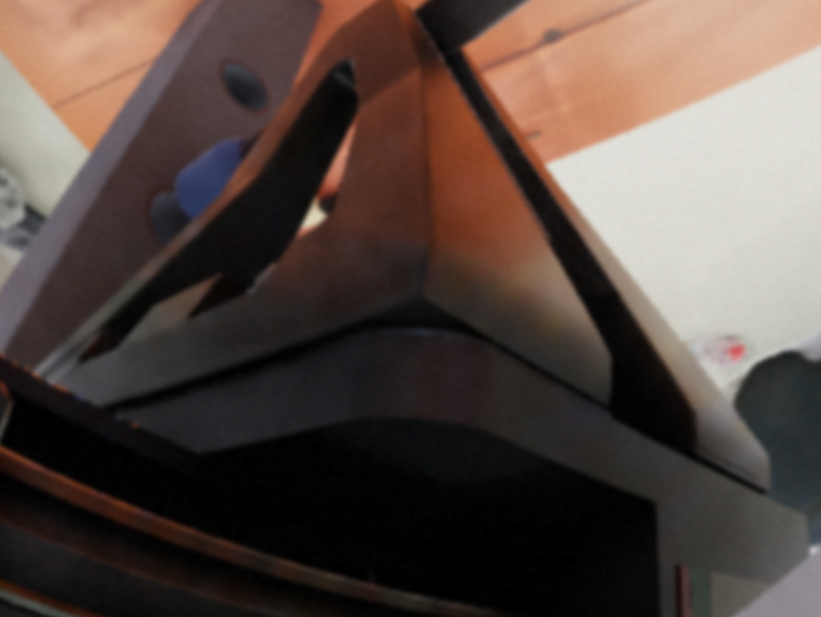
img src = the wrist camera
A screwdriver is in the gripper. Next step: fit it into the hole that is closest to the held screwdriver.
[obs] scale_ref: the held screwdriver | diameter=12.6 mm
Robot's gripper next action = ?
Swing the screwdriver's tail end 2° up in the image and 3° away from the camera, pivoting on its leading end. Move the screwdriver 1.8 mm down in the image. Then push it straight in.
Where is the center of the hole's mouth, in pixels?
[181, 223]
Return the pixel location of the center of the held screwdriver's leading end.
[197, 199]
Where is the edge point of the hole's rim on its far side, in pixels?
[199, 209]
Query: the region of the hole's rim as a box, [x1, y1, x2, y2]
[150, 191, 210, 257]
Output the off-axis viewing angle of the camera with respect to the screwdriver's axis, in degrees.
46°
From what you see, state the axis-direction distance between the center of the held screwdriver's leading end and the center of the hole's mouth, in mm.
7.3 mm
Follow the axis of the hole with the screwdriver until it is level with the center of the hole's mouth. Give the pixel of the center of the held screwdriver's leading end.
[176, 216]
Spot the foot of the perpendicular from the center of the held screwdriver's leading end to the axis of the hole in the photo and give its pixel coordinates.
[202, 207]
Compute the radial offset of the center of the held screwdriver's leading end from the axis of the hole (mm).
1.8 mm
